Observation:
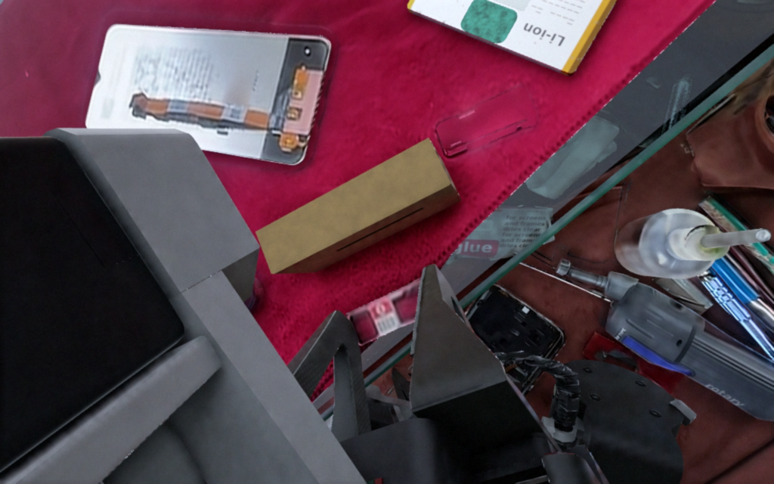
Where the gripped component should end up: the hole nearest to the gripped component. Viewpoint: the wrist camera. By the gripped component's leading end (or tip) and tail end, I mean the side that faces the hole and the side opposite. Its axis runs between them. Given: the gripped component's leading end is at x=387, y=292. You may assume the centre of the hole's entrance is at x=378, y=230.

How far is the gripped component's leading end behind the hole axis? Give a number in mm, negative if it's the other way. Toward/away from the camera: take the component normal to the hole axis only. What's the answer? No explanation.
-6.3
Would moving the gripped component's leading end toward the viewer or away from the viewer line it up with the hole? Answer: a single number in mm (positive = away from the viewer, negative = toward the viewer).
6.3
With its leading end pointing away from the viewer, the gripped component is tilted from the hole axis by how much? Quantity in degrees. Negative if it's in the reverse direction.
-1
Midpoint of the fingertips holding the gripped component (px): x=386, y=298
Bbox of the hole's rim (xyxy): [335, 207, 423, 251]
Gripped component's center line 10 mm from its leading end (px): x=397, y=314
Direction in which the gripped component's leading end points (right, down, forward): [-0.41, -0.90, 0.15]
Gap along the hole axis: 27.2 mm
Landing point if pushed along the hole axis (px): x=362, y=234
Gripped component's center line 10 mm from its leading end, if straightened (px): x=396, y=315
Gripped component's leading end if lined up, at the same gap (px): x=403, y=286
